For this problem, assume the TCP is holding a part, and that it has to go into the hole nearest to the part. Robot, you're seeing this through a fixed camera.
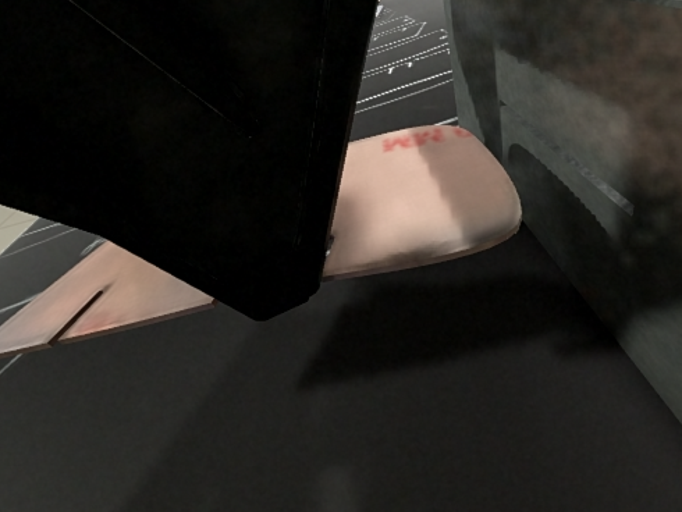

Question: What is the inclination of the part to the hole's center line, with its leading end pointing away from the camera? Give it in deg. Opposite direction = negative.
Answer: 0

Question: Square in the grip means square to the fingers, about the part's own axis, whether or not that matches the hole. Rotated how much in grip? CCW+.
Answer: -4°

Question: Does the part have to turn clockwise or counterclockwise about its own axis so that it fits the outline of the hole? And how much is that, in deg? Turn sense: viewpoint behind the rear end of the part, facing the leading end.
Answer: 0°

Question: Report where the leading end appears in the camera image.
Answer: (493, 157)

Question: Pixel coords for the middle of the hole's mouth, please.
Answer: (548, 142)

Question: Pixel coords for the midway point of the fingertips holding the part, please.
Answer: (331, 195)

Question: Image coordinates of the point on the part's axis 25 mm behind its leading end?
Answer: (381, 189)

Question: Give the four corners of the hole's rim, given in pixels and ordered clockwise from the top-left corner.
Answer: (499, 99), (634, 205), (632, 216), (500, 106)

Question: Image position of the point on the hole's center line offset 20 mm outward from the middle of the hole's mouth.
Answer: (459, 168)

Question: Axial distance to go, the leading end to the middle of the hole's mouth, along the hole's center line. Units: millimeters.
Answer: 12.6 mm

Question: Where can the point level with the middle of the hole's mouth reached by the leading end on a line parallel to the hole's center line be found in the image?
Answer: (550, 141)
